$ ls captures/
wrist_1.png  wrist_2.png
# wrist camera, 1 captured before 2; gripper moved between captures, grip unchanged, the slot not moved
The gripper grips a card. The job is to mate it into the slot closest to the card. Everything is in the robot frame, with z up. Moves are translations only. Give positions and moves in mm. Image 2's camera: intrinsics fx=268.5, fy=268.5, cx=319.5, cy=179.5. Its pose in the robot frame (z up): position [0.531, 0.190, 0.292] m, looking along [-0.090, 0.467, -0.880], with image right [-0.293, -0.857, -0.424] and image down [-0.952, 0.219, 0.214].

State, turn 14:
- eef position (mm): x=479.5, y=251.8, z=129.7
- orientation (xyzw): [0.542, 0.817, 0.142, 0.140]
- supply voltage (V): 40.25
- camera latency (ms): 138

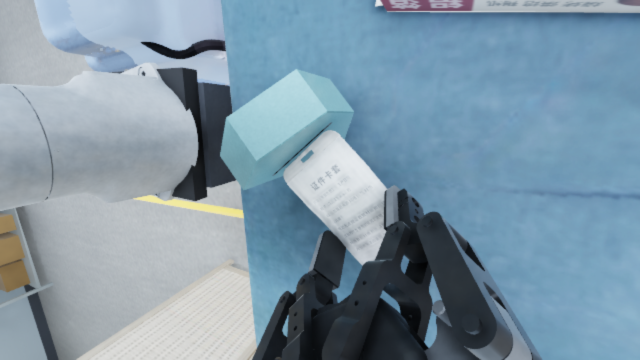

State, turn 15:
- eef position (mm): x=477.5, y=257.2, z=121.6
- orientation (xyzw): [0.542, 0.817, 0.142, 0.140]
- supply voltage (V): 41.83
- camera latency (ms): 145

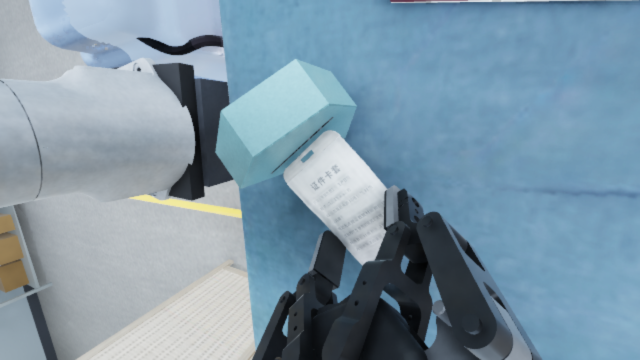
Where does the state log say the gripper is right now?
x=477.5, y=257.2, z=121.6
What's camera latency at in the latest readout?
145 ms
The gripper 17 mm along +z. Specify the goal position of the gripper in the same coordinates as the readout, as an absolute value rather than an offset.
x=477.5, y=257.2, z=138.6
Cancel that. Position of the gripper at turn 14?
x=479.5, y=251.8, z=129.7
